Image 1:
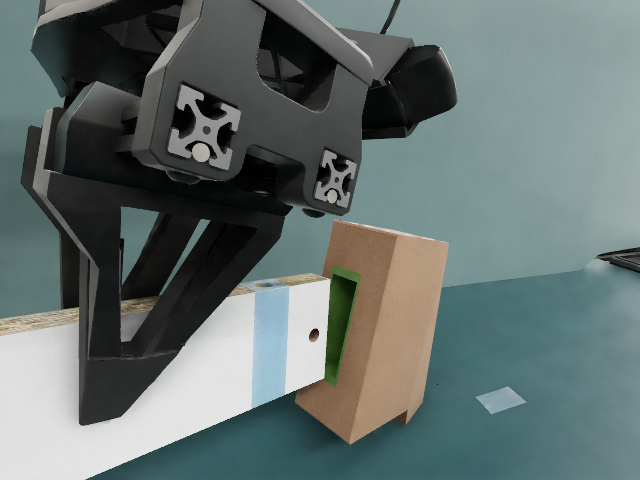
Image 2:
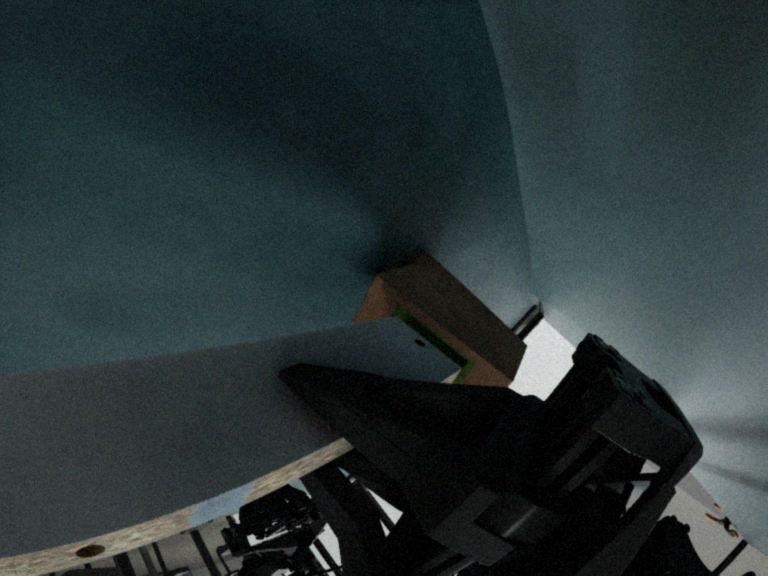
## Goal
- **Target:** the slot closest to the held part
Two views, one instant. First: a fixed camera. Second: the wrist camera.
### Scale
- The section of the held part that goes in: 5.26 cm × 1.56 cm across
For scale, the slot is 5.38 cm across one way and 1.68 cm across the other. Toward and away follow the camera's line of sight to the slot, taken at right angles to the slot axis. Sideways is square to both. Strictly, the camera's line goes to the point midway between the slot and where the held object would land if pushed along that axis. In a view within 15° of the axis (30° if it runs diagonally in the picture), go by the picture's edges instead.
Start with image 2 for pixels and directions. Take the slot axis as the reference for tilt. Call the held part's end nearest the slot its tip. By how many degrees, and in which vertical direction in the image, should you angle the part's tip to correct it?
9° up
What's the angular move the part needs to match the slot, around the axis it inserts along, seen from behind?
4 degrees clockwise
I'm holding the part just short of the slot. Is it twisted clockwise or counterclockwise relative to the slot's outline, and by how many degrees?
Counterclockwise, 4 degrees.
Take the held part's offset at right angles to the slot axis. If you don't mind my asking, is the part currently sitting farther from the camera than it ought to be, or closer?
closer
